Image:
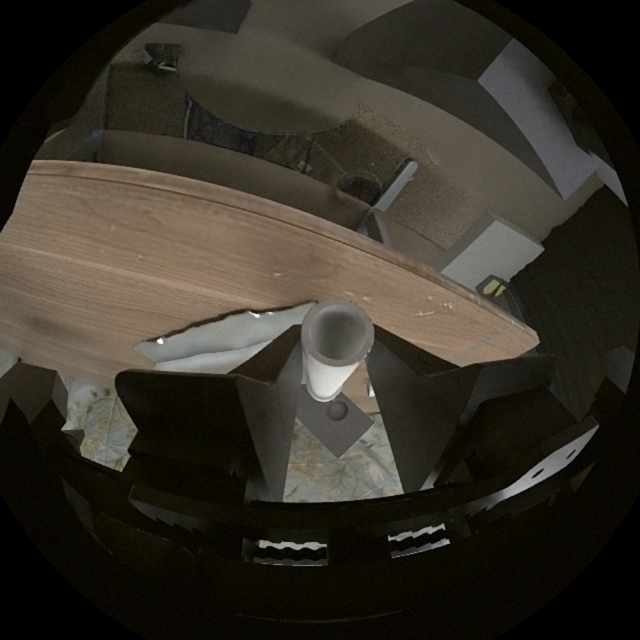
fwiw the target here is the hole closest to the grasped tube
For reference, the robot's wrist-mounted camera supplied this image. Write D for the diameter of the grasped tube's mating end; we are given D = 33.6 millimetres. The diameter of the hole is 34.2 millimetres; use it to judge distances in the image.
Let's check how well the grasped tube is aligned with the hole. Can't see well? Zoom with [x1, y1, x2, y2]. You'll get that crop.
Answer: [250, 300, 390, 440]
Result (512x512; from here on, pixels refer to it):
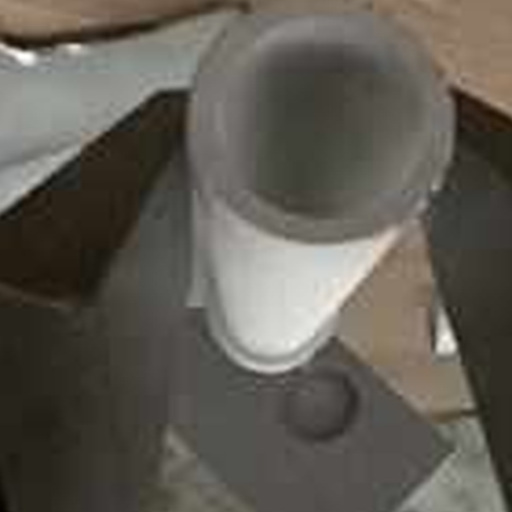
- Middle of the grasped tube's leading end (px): (270, 313)
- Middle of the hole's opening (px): (317, 402)
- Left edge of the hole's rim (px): (275, 403)
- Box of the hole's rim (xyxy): [276, 362, 359, 442]
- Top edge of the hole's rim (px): (317, 362)
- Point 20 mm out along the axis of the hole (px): (315, 393)
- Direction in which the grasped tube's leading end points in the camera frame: [-0.01, 0.36, 0.93]
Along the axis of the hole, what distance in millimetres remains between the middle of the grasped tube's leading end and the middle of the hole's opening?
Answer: Unclear when looking along the axis: about 106 to 145 mm. A look from the side would settle it.
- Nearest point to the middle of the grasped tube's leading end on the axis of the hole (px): (301, 325)
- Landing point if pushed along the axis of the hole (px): (296, 394)
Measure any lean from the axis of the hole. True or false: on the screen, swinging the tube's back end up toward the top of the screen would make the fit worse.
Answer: False
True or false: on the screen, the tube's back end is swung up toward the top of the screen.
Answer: False
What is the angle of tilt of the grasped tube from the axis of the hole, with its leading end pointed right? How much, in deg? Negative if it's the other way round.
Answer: -6
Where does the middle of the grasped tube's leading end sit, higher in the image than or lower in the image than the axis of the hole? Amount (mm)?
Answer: 4 mm higher
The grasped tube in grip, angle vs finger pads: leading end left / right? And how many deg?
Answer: 1° right
